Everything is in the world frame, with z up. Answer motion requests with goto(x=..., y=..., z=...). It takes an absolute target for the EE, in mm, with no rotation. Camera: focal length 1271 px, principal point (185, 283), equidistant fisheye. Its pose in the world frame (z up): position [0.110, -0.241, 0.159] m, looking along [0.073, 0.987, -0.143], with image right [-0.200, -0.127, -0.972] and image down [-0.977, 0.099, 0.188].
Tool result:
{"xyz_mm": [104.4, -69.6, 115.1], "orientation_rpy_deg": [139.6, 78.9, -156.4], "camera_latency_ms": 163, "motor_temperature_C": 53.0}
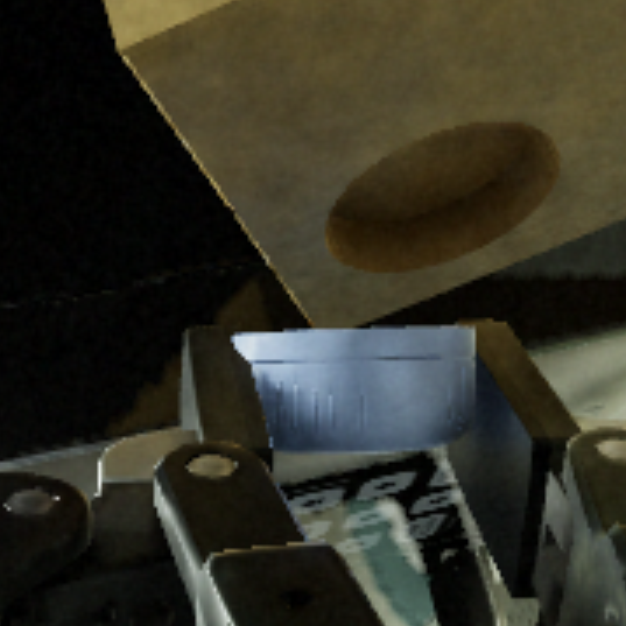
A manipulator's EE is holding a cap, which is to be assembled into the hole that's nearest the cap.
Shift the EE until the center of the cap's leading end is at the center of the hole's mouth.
goto(x=119.2, y=-66.7, z=97.7)
